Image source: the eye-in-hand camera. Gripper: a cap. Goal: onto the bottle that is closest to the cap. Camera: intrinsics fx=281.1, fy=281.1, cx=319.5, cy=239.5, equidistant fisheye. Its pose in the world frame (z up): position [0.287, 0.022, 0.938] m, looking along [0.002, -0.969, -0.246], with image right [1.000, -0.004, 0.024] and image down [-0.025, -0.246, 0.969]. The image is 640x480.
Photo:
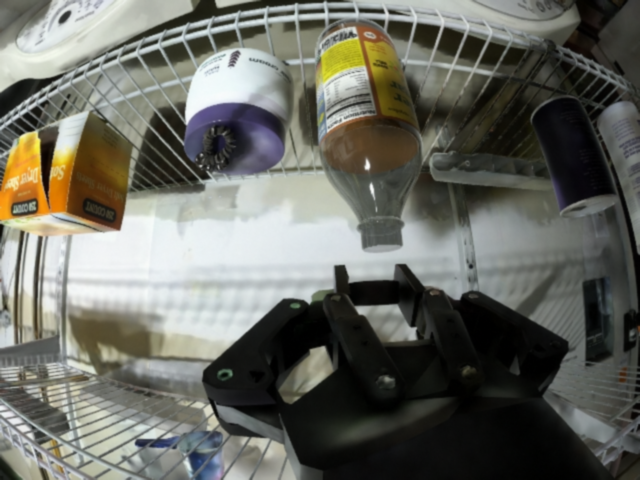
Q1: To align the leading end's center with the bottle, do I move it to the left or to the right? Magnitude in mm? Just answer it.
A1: 6.6 mm right

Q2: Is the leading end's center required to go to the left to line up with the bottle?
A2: No

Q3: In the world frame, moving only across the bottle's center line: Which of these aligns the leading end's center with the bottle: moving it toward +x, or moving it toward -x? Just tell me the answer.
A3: +x

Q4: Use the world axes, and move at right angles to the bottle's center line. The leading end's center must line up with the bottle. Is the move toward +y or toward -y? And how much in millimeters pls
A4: 0.4 mm -y

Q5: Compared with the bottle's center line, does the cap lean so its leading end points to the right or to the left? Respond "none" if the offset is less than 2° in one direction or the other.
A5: none

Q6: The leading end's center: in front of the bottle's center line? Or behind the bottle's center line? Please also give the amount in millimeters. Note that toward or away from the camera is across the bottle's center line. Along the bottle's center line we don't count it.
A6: Hard to tell from this view: probably between 4.0 mm in front and 8.0 mm behind. A closer look or another angle would help.

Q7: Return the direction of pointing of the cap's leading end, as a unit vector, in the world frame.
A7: [0.01, -0.01, -1.00]
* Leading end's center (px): (373, 283)
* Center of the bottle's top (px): (382, 249)
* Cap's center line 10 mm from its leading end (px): (373, 300)
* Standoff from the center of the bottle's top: 19.8 mm
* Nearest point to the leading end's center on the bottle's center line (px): (384, 282)
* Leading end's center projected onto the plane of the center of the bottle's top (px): (371, 249)
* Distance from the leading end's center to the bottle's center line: 6.8 mm
